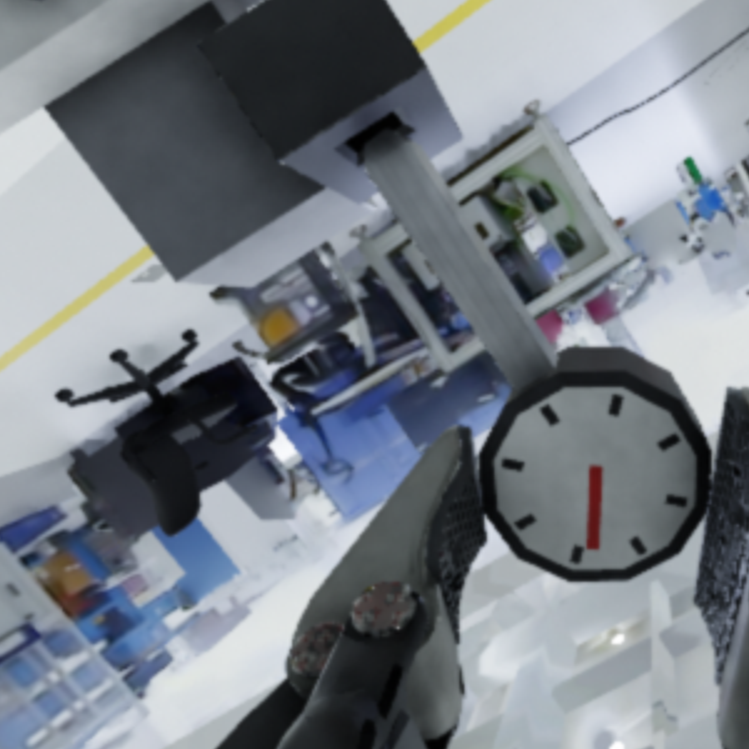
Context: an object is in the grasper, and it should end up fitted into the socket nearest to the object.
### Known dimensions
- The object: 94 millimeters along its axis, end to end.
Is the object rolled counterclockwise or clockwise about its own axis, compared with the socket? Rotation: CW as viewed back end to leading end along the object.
Counterclockwise

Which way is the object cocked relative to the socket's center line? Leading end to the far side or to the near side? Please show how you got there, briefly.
If it were straight, the object would be seen about 71° from end-on
It's seen about 76° from end-on
Its back end leans 76 - 71 = 5° to the far side, so its leading end points to the near side
Final answer: Near side

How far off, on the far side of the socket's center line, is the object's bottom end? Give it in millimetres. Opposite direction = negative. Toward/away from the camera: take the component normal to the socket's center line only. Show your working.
Leading end at (379, 137), socket at (377, 138)
Gap along the axis ≈ 1.3 mm
Pushed straight in, it lands at (375, 130)
Its miss has a component of 8.2 px to the near side
Scale that way ≈ 2.2 px/mm
Offset = 8.2 / 2.2 = 3.7 mm
Final answer: -3.7

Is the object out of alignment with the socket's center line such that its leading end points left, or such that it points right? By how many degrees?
1 degree left

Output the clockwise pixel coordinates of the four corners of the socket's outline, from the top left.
(336, 147), (397, 109), (414, 130), (359, 164)

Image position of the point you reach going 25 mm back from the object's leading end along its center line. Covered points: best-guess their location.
(463, 262)
